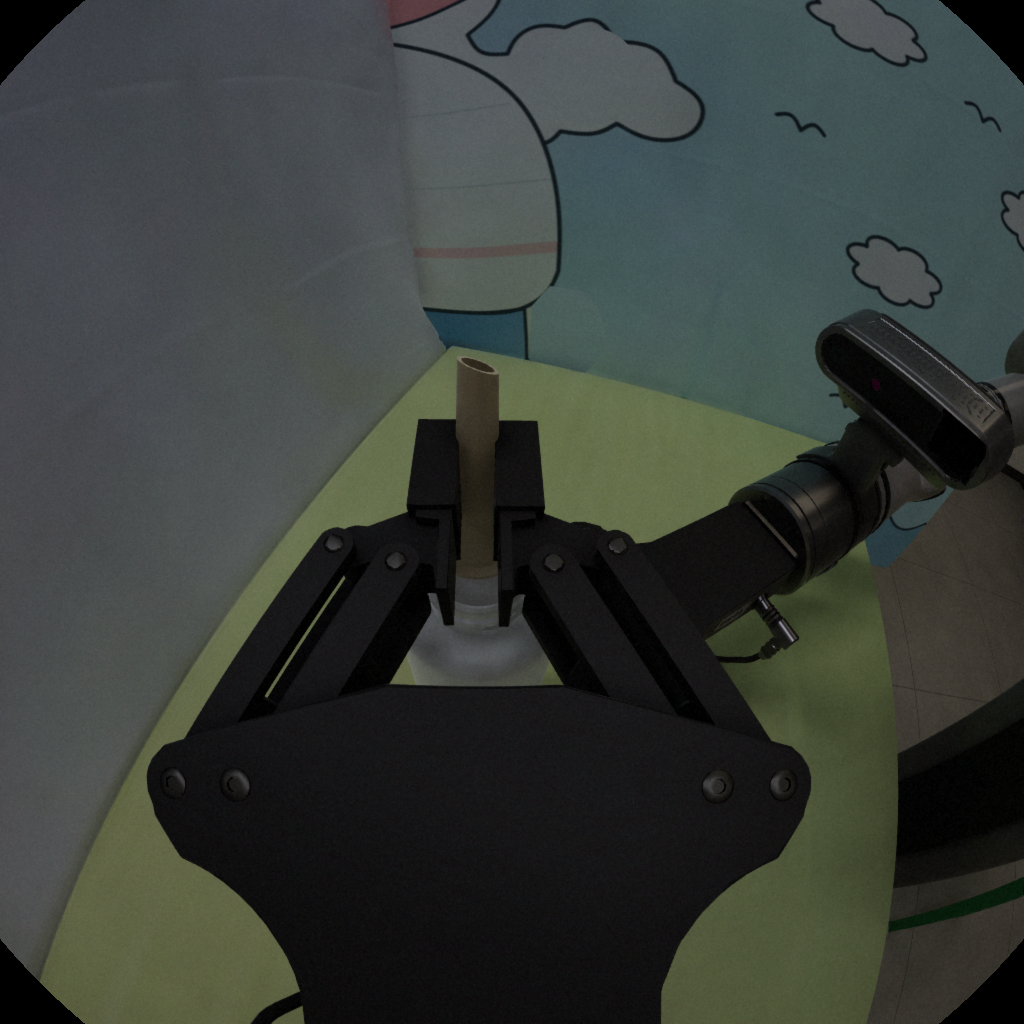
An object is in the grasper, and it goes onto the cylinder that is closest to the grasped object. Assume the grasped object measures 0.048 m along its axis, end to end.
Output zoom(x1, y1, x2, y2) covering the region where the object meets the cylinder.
zoom(220, 290, 680, 750)
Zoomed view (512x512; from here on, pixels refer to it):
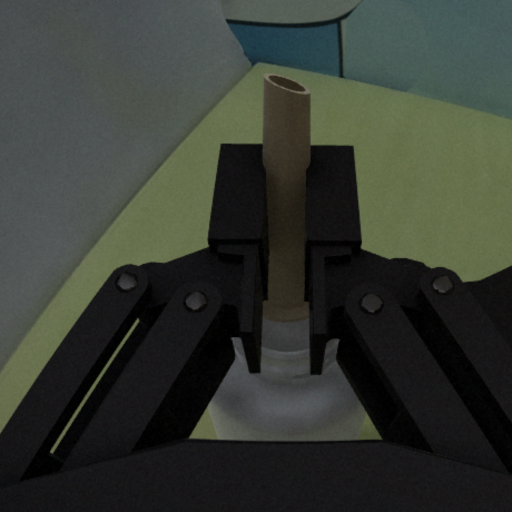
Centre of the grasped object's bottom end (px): (286, 277)
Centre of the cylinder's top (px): (287, 306)
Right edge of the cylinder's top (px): (346, 306)
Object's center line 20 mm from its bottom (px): (286, 210)
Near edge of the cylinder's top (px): (287, 357)
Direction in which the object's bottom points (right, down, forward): [-0.06, 0.63, 0.78]
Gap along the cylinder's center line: 1 mm
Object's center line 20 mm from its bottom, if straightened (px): (286, 205)
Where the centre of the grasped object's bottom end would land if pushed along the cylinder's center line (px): (286, 280)
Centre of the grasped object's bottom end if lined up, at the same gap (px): (287, 302)
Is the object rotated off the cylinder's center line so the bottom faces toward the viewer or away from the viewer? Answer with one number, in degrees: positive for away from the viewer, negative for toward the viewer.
+4
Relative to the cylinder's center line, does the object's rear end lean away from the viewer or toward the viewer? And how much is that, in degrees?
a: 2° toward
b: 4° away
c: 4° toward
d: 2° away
c
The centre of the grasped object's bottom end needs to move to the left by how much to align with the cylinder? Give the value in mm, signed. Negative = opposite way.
0
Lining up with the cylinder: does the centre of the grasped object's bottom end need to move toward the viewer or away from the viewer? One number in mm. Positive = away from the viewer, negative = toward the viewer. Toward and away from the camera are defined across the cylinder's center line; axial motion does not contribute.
-7
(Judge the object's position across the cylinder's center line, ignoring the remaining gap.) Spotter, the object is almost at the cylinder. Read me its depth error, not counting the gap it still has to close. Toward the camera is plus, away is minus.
-7 mm
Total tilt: 4°
